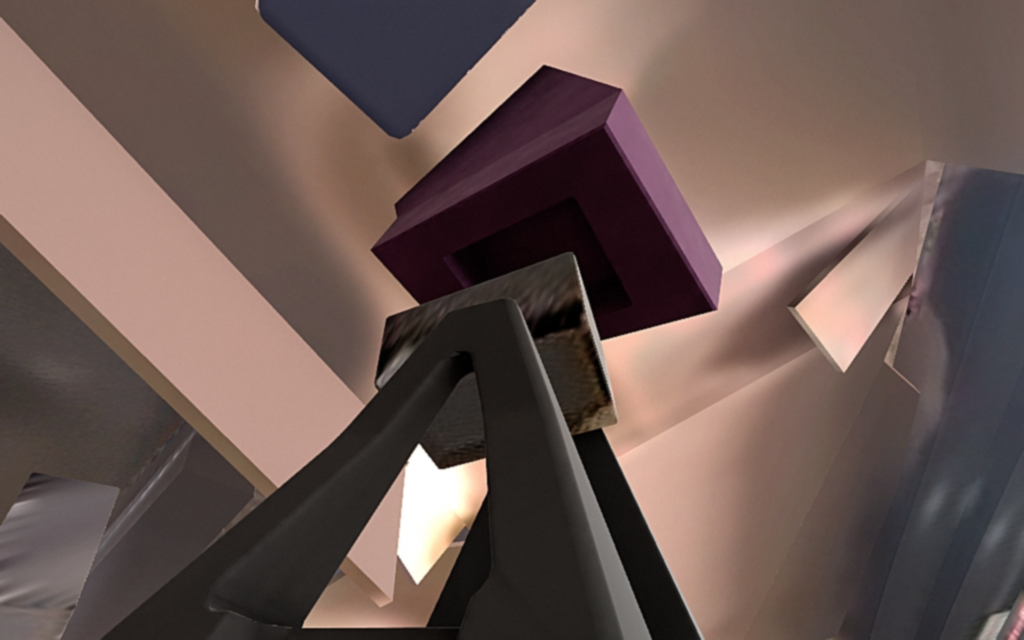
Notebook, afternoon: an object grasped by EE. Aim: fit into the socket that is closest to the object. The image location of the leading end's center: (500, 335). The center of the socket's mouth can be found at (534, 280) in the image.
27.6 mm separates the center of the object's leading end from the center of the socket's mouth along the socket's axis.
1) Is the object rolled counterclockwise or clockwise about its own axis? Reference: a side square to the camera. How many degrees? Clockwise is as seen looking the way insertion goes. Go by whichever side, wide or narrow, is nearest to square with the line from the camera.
Counterclockwise, 24°
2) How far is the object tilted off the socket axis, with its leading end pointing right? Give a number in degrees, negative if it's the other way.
-18
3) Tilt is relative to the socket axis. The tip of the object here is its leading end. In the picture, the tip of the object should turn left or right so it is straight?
right
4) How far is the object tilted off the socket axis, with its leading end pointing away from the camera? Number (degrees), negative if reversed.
9
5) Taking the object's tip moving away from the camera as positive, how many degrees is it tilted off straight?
9°
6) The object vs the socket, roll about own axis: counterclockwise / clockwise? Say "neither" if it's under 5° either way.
Clockwise
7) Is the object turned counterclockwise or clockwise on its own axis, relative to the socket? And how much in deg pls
Clockwise, 14°
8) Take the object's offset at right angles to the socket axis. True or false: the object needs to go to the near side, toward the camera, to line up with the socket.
False
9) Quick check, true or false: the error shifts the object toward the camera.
True
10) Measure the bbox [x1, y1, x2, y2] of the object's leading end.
[386, 248, 604, 402]
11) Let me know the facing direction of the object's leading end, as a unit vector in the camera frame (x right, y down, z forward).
[-0.02, -0.67, 0.74]
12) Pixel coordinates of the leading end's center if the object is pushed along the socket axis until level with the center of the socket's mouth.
(536, 261)
